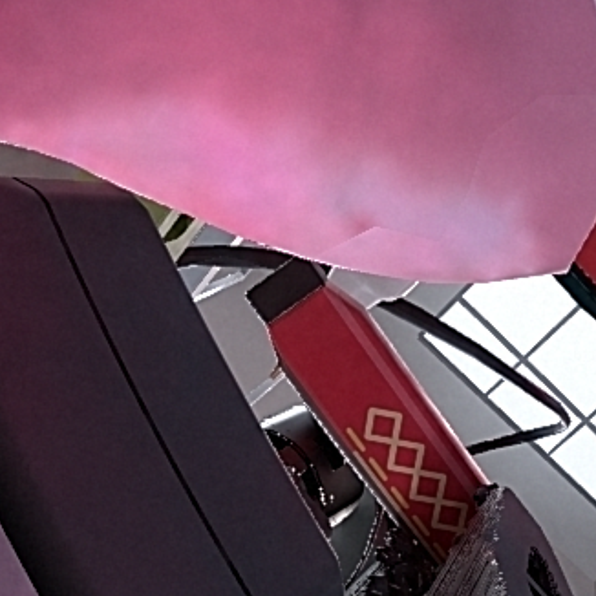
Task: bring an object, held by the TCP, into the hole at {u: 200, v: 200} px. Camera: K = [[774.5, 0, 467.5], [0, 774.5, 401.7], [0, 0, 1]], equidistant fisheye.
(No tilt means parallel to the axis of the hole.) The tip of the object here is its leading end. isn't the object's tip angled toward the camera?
yes
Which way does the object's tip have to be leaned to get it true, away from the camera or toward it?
Away
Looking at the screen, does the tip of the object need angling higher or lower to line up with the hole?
Lower
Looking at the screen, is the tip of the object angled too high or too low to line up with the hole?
Too high
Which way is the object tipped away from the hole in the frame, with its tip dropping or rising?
rising
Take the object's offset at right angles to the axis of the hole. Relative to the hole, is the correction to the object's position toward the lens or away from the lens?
Toward the lens
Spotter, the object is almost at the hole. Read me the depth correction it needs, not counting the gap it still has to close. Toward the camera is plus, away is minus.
+12.3 mm
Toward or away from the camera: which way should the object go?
Toward the camera
